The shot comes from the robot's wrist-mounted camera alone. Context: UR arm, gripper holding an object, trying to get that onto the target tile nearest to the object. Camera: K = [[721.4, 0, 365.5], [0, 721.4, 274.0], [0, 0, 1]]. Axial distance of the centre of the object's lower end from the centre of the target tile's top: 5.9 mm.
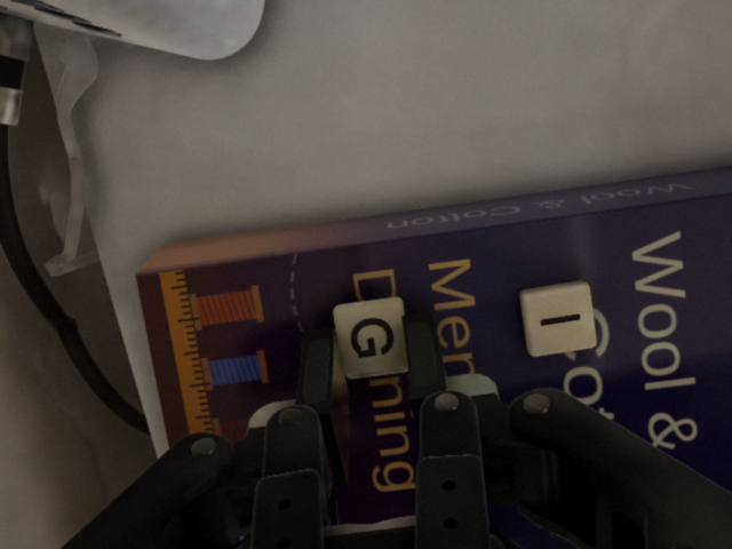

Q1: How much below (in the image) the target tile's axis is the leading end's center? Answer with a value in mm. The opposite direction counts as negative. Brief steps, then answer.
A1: Leading end at (372, 334), target tile at (374, 344)
Gap along the axis ≈ 5.9 mm
Pushed straight on, it lands at (373, 329)
Its miss has a component of 14.6 px up in the image
Scale that way ≈ 3.41 px/mm
Offset = 14.6 / 3.41 = 4.3 mm
Final answer: -4.3
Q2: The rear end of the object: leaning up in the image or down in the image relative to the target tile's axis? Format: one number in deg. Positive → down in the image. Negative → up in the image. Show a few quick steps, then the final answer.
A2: Leading end at (372, 334)
10 mm back along its center line: (371, 340)
If it were straight, that would be at (371, 344)
The difference has a component of 3.6 px up in the image
At about 3.69 px/mm, that's 3.6 / 3.69 = 1.0 mm
Its rear end leans asin(1.0 / 10) = 6° that way, so its leading end points down in the image
Final answer: -6
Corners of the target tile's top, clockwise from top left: (335, 316), (403, 306), (412, 372), (346, 381)
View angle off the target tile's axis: 15°
